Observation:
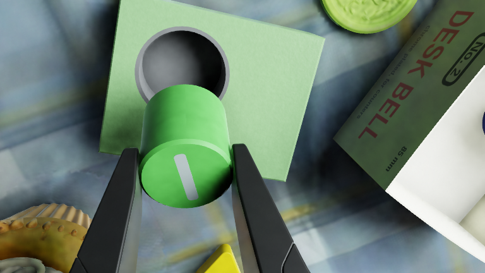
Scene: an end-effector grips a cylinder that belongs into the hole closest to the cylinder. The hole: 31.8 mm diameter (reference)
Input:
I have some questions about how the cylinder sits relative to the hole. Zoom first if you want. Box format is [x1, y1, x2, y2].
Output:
[70, 0, 300, 230]
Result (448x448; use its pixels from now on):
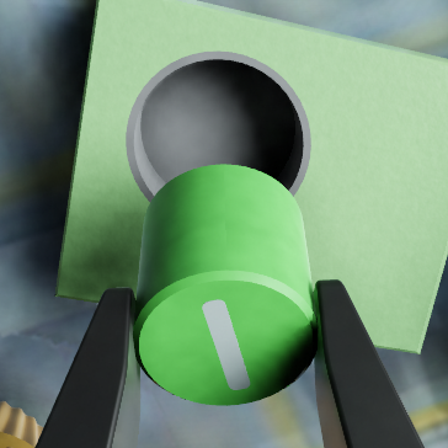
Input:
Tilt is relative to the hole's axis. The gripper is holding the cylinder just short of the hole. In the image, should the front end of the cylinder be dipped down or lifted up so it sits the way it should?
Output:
down
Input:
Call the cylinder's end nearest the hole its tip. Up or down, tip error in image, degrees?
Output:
Up 20°
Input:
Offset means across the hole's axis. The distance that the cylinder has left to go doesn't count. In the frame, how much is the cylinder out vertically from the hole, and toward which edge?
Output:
11.9 mm, toward the bottom edge
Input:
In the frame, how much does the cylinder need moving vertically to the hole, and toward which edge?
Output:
11.9 mm, toward the top edge
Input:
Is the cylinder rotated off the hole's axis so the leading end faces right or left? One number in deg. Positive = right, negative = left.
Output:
1
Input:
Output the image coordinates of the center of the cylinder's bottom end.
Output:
(224, 228)
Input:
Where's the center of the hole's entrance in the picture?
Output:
(219, 145)
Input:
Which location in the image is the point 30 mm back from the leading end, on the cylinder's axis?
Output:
(227, 346)
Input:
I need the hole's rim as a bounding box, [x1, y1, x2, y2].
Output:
[134, 59, 303, 225]
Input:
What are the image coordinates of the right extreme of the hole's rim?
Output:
(303, 143)
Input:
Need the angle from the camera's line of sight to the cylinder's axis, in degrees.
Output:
36°
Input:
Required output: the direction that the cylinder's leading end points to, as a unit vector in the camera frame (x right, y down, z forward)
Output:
[-0.11, -0.62, 0.77]
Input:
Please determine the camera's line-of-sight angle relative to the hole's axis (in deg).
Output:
11°
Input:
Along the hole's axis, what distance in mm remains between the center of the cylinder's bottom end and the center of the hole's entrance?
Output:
Can't tell exactly when looking along the axis: about 10 to 28 mm. A look from the side would settle it.
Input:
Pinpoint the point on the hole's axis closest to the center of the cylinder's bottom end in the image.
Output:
(221, 162)
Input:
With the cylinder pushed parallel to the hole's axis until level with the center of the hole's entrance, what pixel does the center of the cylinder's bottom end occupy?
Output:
(222, 205)
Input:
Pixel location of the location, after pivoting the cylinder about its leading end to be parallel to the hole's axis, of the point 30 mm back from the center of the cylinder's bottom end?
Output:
(227, 287)
